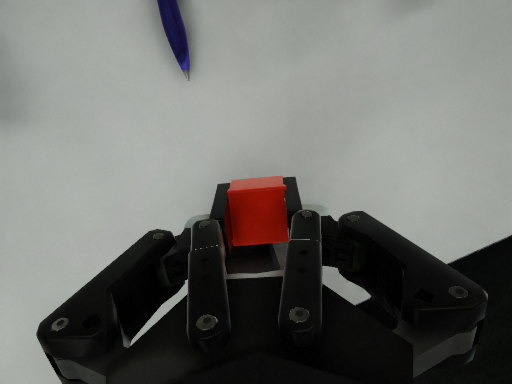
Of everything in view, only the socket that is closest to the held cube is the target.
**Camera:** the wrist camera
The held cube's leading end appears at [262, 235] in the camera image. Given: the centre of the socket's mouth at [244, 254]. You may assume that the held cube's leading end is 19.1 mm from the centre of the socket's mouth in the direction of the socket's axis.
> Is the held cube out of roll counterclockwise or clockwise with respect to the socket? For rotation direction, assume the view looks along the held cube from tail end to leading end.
Clockwise
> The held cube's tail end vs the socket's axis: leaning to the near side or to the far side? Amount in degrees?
Far side, 19 deg
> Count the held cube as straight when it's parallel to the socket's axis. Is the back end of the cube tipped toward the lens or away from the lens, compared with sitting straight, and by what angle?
Away from the lens, 19°
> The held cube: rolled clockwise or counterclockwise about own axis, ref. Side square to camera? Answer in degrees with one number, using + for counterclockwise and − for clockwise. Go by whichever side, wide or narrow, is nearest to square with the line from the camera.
-2
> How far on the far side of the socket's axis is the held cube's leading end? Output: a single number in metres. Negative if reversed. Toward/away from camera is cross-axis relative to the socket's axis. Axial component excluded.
-0.008
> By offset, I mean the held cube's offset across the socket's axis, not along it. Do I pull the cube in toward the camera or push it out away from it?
Push it out away from the camera, 8 mm.
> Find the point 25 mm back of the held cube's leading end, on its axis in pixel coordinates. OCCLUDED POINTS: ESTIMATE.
[257, 190]
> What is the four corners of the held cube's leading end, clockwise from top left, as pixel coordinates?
[236, 228], [287, 224], [291, 242], [232, 247]
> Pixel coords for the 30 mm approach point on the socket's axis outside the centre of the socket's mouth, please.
[238, 213]
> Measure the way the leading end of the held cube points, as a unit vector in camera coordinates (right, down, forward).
[0.10, 0.97, 0.22]
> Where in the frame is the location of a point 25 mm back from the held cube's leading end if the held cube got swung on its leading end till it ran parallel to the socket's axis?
[258, 196]
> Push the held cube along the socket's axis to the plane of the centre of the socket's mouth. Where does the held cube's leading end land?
[264, 261]
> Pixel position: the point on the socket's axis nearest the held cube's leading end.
[240, 229]
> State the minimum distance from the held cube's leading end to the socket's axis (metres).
0.014 m
